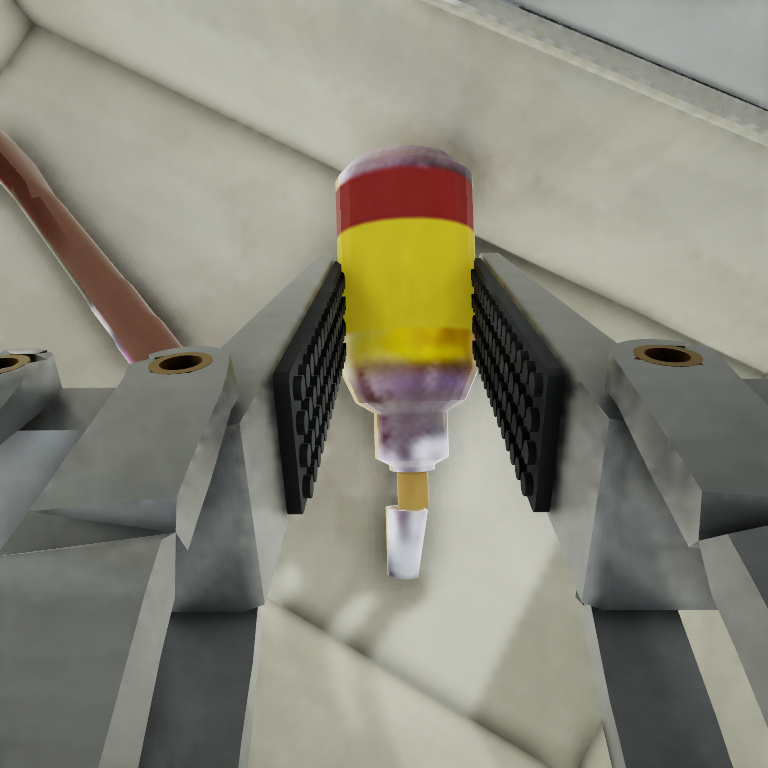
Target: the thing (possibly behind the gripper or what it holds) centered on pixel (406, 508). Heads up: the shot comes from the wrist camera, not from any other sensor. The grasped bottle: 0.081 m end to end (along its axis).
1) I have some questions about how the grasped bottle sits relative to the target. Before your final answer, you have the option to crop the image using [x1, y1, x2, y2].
[320, 370, 500, 550]
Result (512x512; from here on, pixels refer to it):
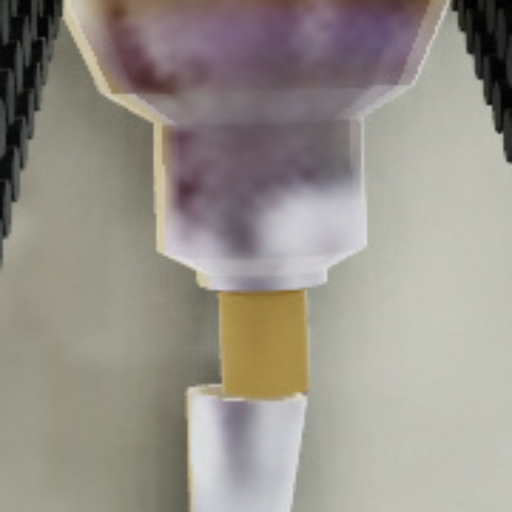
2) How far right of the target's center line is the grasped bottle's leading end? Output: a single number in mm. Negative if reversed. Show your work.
Leading end at (266, 388), target at (246, 393)
Gap along the axis ≈ 1.6 mm
Pushed straight in, it lands at (265, 408)
Its miss has a component of 19.3 px right
Scale that way ≈ 11.66 px/mm
Offset = 19.3 / 11.66 = 1.7 mm
Answer: +1.7
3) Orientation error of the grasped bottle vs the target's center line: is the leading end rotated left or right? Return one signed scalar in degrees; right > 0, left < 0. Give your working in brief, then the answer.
Leading end at (266, 388)
30 mm back along its center line: (255, 28)
If it were straight, that would be at (286, 30)
The difference has a component of 31.2 px left
At about 11.86 px/mm, that's 31.2 / 11.86 = 2.6 mm
Its back end leans asin(2.6 / 30) = 5° that way, so its leading end points right
Answer: +5
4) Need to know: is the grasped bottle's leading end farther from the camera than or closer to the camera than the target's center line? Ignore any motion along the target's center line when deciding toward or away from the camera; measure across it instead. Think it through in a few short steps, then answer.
Leading end at (266, 388), target at (246, 393)
Gap along the axis ≈ 1.6 mm
Pushed straight in, it lands at (265, 408)
Its miss has a component of 12.8 px closer to the camera
Scale that way ≈ 1.52 px/mm
Offset = 12.8 / 1.52 = 8.4 mm
Answer: Closer
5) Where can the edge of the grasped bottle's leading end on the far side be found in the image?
(266, 379)
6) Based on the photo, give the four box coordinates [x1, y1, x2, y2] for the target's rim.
[198, 387, 296, 401]
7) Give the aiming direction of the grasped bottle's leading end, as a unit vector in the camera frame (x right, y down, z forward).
[0.03, 1.00, -0.02]
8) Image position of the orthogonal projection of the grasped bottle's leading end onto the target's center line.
(247, 375)
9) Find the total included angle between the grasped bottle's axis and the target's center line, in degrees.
7
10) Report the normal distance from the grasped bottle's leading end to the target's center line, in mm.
8.5
